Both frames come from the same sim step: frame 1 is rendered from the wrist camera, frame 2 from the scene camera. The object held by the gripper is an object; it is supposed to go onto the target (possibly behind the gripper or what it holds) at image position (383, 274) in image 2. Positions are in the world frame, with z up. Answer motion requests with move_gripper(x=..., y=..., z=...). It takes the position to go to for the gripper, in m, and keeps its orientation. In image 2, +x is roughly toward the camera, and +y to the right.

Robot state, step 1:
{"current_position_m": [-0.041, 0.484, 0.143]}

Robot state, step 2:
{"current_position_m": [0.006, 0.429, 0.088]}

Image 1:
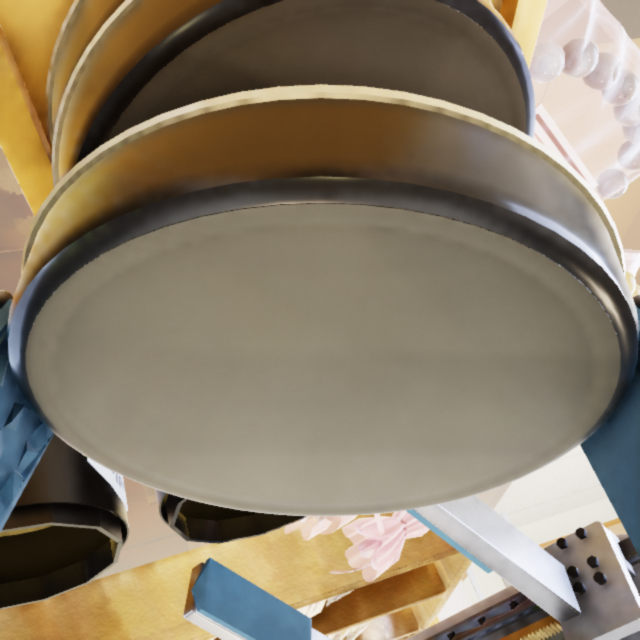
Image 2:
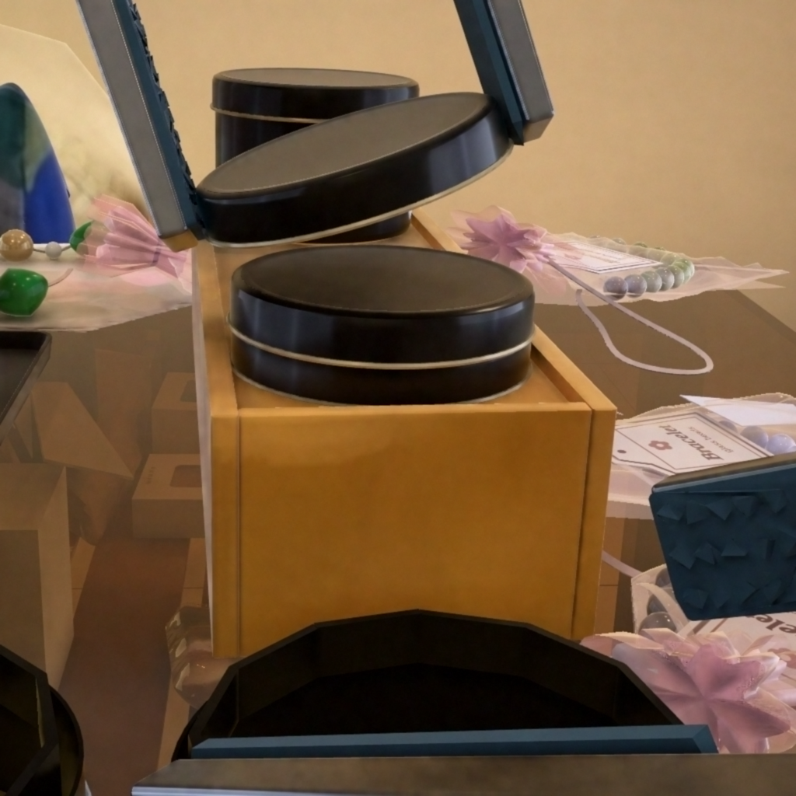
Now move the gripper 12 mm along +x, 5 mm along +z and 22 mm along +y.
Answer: move_gripper(x=0.018, y=0.451, z=0.093)
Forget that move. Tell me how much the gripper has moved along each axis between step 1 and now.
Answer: [0.047, -0.055, -0.055]
